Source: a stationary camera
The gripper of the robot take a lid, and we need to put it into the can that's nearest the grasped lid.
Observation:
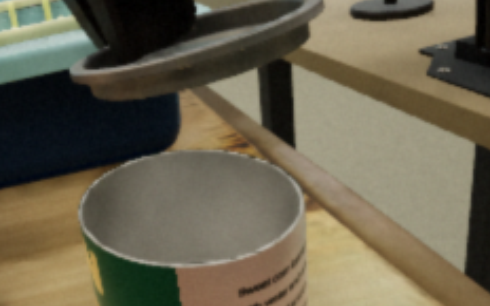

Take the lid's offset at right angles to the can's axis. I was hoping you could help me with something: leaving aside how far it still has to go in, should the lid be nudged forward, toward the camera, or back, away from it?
forward

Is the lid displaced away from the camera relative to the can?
Yes

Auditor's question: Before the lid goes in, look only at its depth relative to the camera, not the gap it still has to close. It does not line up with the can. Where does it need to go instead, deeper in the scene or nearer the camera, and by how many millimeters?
Nearer the camera, 4.1 mm

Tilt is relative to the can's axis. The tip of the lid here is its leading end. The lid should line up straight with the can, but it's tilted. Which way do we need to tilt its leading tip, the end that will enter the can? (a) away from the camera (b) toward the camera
a

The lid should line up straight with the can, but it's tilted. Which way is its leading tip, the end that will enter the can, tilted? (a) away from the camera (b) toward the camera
b

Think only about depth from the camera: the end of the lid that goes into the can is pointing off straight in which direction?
Toward the camera

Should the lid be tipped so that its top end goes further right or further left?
right

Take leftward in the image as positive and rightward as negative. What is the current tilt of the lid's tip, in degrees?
-8°

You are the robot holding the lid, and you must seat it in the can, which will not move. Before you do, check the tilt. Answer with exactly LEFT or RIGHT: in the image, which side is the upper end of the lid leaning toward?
LEFT

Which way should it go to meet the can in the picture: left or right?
Left

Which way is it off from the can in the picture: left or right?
Right

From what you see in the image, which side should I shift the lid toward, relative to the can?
The left
